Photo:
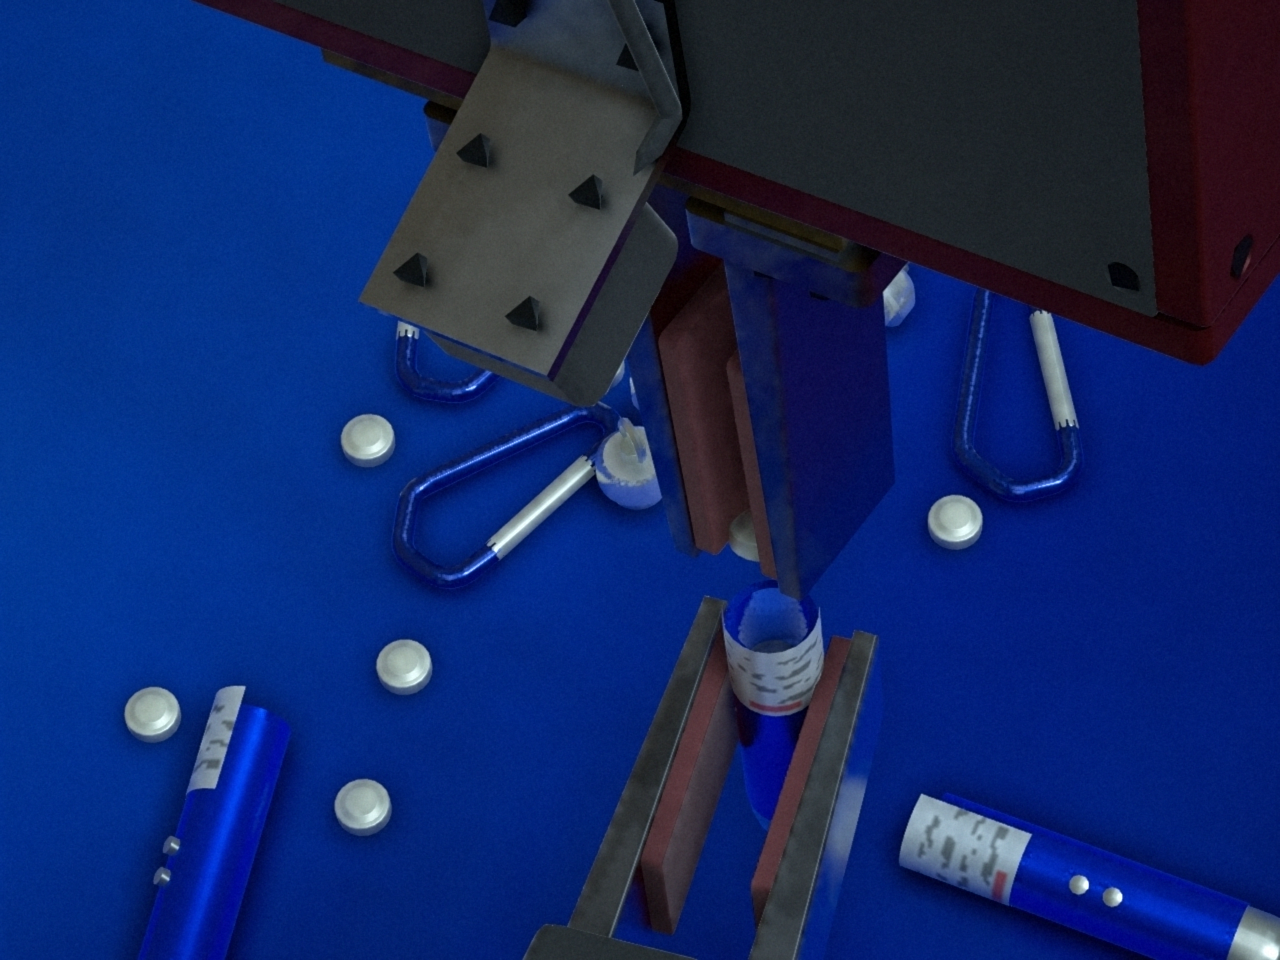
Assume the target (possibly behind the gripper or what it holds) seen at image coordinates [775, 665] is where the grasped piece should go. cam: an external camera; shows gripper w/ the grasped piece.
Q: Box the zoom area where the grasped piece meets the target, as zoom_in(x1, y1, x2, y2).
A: zoom_in(660, 440, 960, 740)
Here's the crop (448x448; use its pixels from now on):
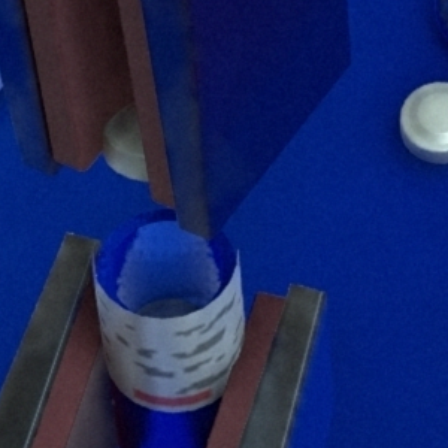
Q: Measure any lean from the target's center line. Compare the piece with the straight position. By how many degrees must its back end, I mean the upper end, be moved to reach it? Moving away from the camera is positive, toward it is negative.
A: -24°
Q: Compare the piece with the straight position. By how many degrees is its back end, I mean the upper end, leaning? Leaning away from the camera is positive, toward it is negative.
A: +24°
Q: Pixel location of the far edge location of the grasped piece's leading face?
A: x=146, y=124
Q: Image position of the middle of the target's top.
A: x=172, y=336
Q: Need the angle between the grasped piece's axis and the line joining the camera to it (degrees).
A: 54
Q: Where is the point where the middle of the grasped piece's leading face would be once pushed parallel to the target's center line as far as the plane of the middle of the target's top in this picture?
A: x=165, y=316
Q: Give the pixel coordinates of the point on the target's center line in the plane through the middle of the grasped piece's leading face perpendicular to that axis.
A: x=158, y=174
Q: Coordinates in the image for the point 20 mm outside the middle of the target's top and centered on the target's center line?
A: x=164, y=236
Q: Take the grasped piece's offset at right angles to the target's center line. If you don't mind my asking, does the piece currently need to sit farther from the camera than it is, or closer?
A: closer
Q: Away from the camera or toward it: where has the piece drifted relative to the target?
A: Away from it
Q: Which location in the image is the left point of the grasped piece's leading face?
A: x=102, y=154
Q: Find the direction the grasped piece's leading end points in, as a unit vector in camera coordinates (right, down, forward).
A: [-0.02, 0.81, 0.58]
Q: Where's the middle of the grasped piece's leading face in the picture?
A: x=151, y=154
